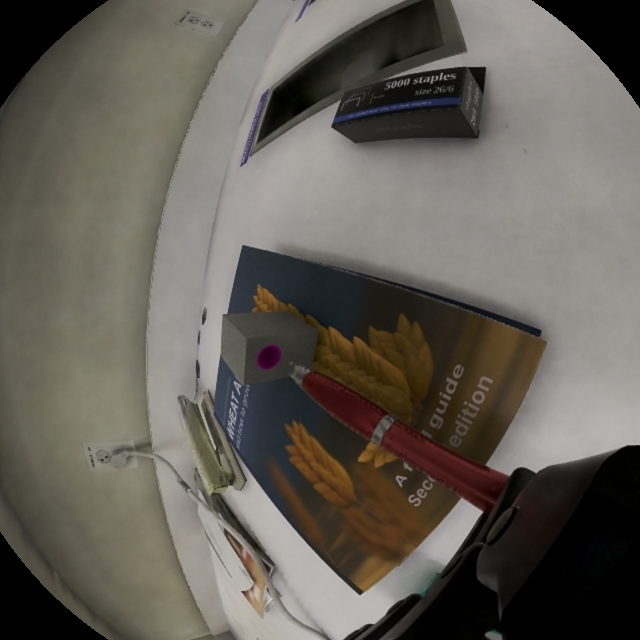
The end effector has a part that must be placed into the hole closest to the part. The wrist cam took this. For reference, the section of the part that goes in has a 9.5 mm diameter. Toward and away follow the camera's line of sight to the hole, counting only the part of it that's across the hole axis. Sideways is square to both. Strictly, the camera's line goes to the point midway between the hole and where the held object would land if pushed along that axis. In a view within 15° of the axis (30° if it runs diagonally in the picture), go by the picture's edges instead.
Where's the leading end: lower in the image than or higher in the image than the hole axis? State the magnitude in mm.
higher, 3.4 mm
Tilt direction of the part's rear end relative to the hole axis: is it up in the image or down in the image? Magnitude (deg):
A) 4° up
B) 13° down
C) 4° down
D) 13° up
A
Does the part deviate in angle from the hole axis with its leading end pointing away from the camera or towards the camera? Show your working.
If it were straight, the part would be seen about 45° from end-on
It's seen about 47° from end-on
Its rear end leans 47 - 45 = 2° away from the camera, so its leading end points towards the camera
Answer: towards
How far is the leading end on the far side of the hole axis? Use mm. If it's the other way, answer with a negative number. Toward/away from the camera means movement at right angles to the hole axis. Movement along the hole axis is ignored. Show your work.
Leading end at x=288, y=365, hole at x=269, y=357
Gap along the axis ≈ 13.4 mm
Pushed straight in, it lands at x=274, y=353
Its miss has a component of 0.8 px away from the camera
Scale that way ≈ 1.53 px/mm
Offset = 0.8 / 1.53 = 0.5 mm
Answer: 0.5
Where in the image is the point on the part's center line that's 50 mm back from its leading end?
x=375, y=423
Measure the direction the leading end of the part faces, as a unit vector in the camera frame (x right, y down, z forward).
[-0.67, -0.31, 0.67]
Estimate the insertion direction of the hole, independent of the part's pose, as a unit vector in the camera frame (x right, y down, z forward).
[-0.62, -0.34, 0.71]
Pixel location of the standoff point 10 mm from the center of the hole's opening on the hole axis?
x=279, y=367
